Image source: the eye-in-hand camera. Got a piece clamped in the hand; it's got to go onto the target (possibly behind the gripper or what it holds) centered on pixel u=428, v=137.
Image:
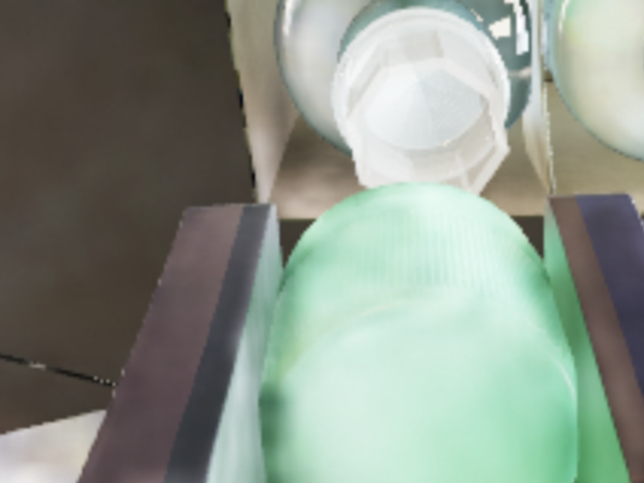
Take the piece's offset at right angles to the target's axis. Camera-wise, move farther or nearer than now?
Nearer

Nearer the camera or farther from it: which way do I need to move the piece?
Nearer the camera.

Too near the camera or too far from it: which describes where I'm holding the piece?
Too far from it.

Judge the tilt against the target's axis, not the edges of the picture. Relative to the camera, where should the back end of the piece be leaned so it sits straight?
Toward the camera

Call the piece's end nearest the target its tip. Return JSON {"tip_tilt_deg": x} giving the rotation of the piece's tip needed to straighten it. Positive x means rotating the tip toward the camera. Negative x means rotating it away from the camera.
{"tip_tilt_deg": -2}

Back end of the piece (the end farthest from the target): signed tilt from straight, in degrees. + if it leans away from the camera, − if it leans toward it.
2°

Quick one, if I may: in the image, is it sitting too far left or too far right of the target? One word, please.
left
